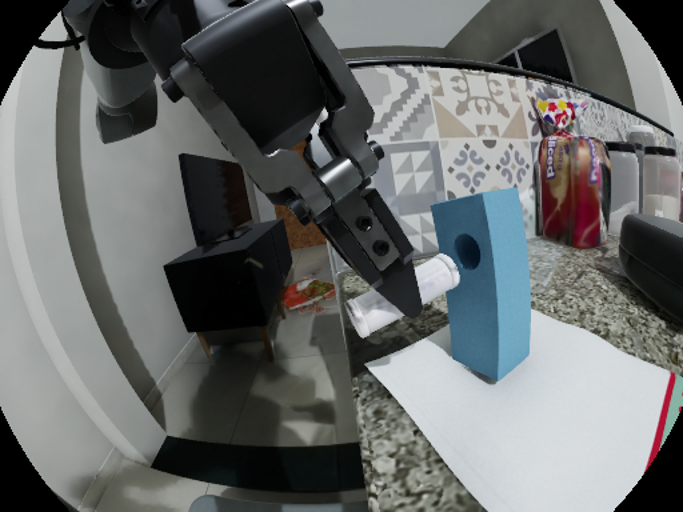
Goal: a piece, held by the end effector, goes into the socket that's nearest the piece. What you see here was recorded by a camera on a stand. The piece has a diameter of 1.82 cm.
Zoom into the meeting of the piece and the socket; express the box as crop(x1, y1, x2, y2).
crop(300, 180, 490, 370)
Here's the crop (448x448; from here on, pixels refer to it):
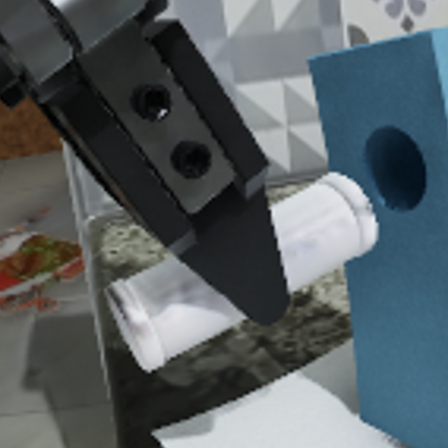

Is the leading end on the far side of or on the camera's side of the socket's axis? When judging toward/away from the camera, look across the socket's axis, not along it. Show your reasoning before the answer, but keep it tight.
Leading end at [350, 211], socket at [393, 169]
Gap along the axis ≈ 13.0 mm
Pushed straight in, it lands at [391, 195]
Its miss has a component of 10.8 px away from the camera
Scale that way ≈ 3.07 px/mm
Offset = 10.8 / 3.07 = 3.5 mm
Answer: far side

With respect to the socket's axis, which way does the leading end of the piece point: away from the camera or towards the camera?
towards

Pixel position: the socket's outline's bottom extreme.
[408, 211]

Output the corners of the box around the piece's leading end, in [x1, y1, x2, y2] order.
[323, 172, 378, 250]

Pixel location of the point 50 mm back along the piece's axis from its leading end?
[139, 323]

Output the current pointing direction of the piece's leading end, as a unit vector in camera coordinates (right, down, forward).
[0.90, -0.41, 0.16]

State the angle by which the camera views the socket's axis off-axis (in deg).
45°
